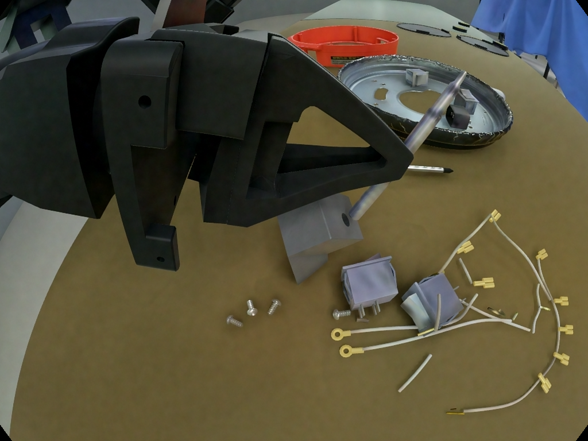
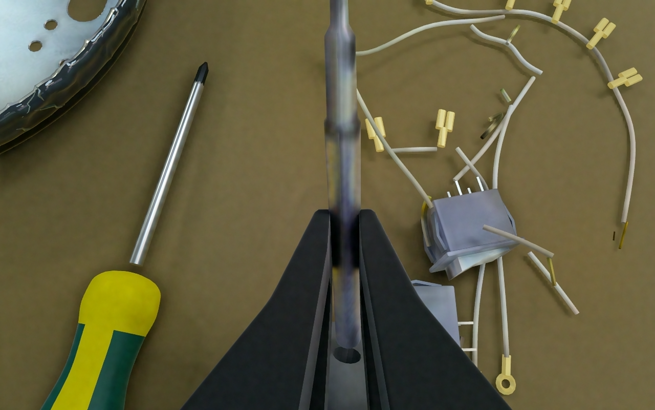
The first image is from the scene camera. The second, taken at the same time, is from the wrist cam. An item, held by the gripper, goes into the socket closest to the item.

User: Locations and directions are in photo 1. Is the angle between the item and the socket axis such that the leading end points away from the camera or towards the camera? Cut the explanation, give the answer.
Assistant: away
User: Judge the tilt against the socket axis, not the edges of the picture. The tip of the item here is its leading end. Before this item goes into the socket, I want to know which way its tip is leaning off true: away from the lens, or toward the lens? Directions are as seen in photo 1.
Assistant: Away from the lens
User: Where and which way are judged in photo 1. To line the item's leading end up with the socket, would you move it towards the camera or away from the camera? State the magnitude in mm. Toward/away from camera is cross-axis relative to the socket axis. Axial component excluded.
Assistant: 0.4 mm towards
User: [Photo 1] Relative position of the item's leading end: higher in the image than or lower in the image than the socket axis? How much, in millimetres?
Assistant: 0.1 mm higher
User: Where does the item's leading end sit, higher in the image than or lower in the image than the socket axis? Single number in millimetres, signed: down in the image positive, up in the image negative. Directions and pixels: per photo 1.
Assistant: -0.1
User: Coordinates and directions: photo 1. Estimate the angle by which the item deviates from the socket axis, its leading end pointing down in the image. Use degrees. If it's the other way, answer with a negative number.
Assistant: +21.4
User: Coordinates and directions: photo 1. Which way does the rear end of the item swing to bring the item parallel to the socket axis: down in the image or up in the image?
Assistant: down
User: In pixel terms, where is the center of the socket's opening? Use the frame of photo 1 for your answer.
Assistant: [345, 219]
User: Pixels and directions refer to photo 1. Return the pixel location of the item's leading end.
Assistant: [353, 216]
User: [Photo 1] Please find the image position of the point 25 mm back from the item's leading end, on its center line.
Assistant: [380, 183]
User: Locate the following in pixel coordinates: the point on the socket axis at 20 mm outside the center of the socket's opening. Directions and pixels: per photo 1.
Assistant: [377, 205]
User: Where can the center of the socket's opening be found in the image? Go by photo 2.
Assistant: [346, 354]
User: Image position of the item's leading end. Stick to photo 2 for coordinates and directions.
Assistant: [348, 339]
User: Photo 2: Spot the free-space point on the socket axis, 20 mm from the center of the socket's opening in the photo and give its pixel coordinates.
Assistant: [357, 292]
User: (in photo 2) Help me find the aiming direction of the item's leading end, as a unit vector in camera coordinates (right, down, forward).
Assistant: [0.05, 0.79, 0.61]
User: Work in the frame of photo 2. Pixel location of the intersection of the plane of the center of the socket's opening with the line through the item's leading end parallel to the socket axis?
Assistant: [345, 354]
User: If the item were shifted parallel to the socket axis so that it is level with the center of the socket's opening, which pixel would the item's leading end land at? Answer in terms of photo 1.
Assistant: [345, 219]
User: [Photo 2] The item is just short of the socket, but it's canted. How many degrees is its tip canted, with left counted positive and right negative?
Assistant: -6.8°
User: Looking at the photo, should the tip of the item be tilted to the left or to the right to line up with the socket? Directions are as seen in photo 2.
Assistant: To the left.
